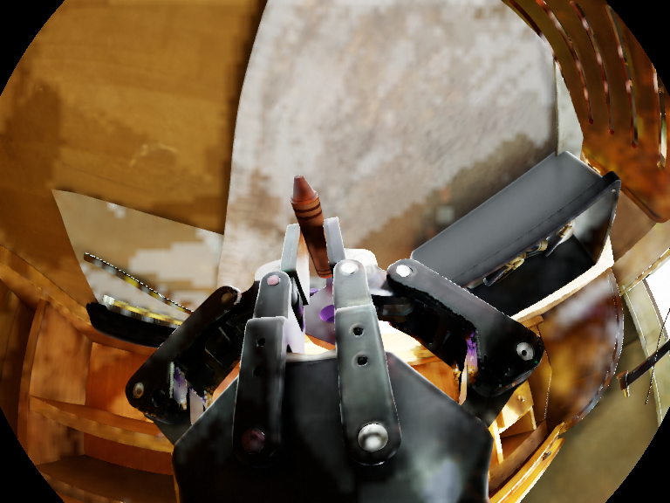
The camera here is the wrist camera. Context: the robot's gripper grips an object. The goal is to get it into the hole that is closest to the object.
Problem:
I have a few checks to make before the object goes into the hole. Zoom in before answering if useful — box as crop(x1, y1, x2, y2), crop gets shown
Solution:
crop(280, 220, 410, 350)
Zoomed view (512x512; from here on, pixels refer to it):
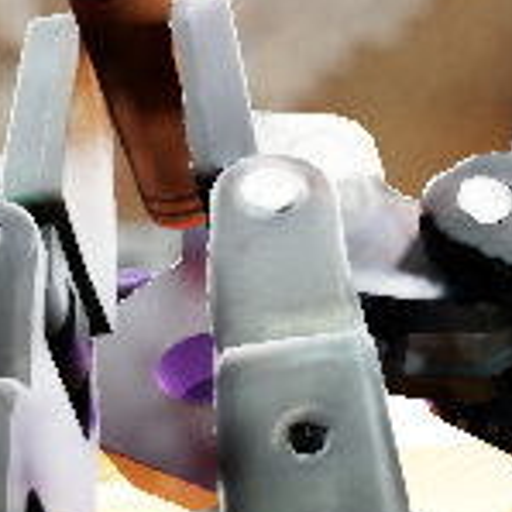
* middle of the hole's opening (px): [210, 365]
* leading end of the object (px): [185, 211]
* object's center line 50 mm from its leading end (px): [131, 33]
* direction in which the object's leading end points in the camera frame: [0.11, 0.53, 0.84]
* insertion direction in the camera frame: [0.13, 0.57, 0.81]
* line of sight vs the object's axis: 28 degrees
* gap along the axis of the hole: 5.3 mm
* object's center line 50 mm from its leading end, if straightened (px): [124, 16]
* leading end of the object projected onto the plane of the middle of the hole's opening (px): [189, 227]

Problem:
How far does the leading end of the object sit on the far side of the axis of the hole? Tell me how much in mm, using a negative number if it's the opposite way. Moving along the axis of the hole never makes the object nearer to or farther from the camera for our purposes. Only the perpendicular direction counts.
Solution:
25.8

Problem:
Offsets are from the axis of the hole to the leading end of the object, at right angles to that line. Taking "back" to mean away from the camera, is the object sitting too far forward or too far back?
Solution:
too far back

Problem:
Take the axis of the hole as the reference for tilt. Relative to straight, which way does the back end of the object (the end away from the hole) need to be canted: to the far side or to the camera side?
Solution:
Far side

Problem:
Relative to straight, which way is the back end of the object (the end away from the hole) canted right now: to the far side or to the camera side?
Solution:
Camera side
